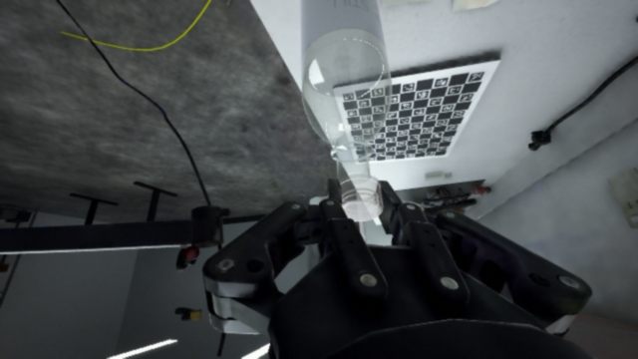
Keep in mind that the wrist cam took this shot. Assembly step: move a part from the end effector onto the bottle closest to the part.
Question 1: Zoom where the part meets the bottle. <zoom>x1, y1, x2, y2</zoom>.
<zoom>310, 130, 430, 250</zoom>
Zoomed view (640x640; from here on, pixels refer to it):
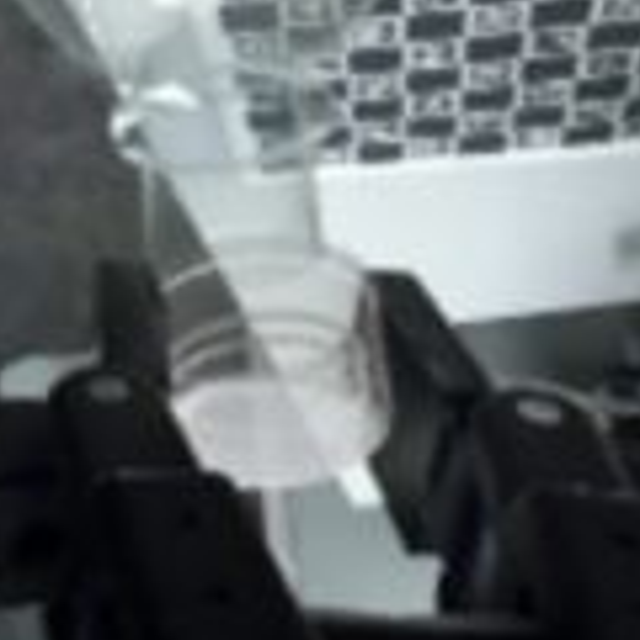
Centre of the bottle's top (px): [223, 136]
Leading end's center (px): [255, 306]
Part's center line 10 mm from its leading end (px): [261, 370]
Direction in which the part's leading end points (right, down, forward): [0.03, -0.80, 0.60]
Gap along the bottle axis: 25.2 mm
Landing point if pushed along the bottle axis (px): [238, 134]
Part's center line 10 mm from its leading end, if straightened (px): [263, 379]
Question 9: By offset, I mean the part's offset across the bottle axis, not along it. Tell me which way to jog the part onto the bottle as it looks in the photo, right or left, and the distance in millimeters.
Left, 2.1 millimeters
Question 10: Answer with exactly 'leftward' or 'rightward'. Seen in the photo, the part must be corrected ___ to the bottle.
leftward
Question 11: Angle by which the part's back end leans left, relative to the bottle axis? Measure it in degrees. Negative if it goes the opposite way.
1
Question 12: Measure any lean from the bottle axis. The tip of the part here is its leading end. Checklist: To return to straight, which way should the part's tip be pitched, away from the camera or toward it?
The tip should be pitched 17° toward the camera.
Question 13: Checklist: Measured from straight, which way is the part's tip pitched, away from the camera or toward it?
The tip is pitched 17° away from the camera.
